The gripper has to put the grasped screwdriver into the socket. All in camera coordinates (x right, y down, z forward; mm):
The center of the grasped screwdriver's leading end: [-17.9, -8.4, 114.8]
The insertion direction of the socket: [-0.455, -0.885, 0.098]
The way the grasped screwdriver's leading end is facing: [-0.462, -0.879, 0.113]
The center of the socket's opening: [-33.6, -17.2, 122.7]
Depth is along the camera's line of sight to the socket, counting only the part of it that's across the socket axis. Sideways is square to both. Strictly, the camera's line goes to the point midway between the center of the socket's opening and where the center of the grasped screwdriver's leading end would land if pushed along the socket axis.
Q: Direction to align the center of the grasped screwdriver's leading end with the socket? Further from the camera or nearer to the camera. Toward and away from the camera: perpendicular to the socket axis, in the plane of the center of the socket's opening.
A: Further

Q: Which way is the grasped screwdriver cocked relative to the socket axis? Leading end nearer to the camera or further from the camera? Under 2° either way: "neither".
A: neither

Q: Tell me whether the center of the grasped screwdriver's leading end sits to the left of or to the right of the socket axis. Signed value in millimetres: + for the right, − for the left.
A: +9.0
